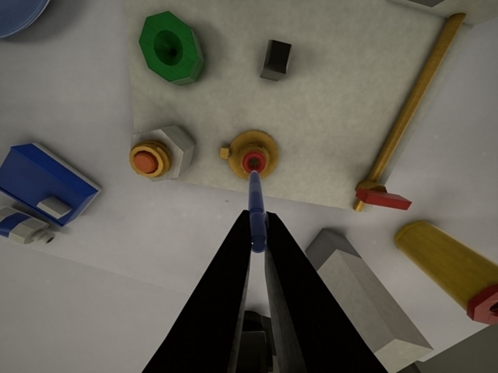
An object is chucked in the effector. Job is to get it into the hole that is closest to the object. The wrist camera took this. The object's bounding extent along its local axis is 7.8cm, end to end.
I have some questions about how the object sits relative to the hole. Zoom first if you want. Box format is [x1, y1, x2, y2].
[210, 130, 310, 230]
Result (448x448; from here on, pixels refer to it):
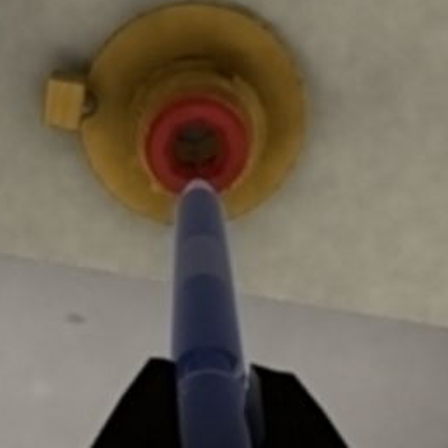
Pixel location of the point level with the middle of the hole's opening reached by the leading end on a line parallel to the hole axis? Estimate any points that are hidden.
(197, 181)
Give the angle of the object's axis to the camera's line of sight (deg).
19
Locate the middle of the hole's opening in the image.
(197, 150)
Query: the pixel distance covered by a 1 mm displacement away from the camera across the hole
5.7
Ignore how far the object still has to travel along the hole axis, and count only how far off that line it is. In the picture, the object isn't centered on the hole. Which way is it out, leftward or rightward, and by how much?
Leftward, 1 mm
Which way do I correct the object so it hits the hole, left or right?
right
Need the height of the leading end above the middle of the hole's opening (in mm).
4
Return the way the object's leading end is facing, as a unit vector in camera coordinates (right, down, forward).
[0.01, -0.41, 0.91]
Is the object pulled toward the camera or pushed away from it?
pushed
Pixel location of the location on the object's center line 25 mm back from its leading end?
(201, 247)
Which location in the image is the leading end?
(198, 188)
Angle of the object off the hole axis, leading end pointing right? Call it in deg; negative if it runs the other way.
2
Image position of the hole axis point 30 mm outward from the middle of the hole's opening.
(206, 214)
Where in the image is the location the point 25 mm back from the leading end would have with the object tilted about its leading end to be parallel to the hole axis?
(206, 247)
